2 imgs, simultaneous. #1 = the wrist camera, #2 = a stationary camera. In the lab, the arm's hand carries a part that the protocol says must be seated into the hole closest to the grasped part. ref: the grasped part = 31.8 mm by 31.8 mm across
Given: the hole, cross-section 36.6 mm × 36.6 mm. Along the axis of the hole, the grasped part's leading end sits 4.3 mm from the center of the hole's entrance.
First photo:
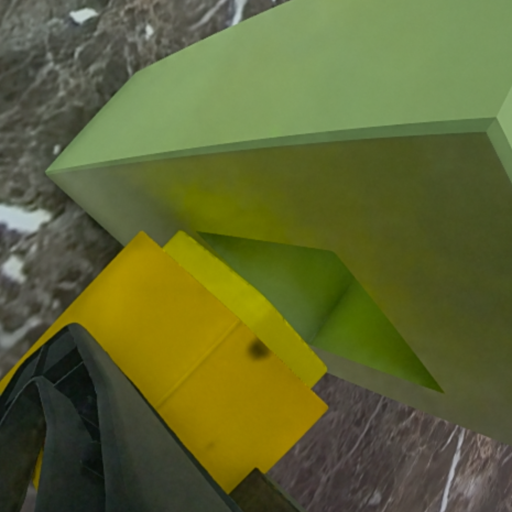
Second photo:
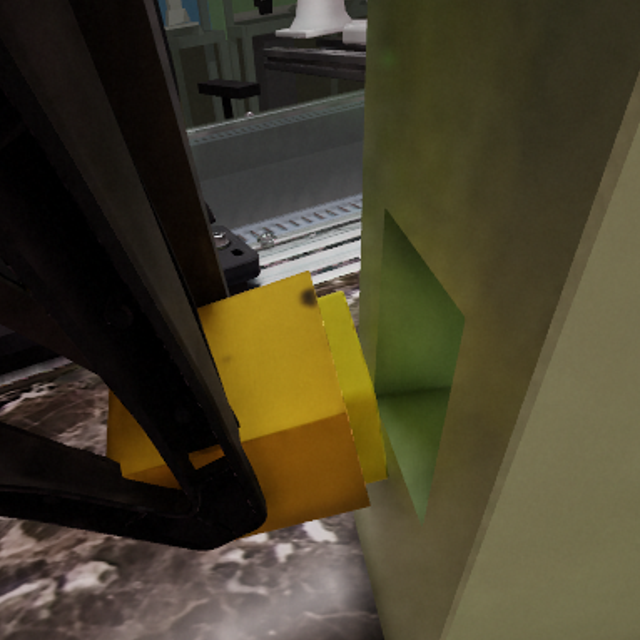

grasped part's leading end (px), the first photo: (254, 299)
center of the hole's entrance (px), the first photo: (317, 310)
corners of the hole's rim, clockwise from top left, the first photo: (194, 230), (333, 251), (445, 394), (308, 344)
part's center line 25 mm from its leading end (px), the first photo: (153, 405)
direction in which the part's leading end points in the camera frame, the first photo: [0.69, -0.72, 0.04]
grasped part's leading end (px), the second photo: (367, 388)
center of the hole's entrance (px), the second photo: (404, 370)
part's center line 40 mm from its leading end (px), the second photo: (168, 447)
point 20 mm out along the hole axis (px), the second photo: (281, 387)
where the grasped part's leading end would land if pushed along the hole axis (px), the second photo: (390, 385)
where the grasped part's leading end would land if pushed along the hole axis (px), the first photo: (269, 279)
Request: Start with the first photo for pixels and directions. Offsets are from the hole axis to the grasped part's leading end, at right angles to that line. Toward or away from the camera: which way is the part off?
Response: Away from the camera
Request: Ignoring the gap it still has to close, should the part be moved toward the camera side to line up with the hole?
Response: Yes
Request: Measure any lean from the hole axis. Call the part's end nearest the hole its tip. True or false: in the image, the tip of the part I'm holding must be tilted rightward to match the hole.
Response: False
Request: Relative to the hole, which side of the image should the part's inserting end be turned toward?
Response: Left
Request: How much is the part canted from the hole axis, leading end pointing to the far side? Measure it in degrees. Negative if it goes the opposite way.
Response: -9
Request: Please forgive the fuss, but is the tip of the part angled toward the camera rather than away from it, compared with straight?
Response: Yes
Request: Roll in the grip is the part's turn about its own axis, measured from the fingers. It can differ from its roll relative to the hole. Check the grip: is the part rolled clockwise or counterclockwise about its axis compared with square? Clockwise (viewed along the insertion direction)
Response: clockwise
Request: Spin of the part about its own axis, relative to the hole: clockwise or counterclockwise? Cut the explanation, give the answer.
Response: clockwise
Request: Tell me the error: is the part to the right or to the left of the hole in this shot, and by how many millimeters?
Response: To the left, 10 millimeters
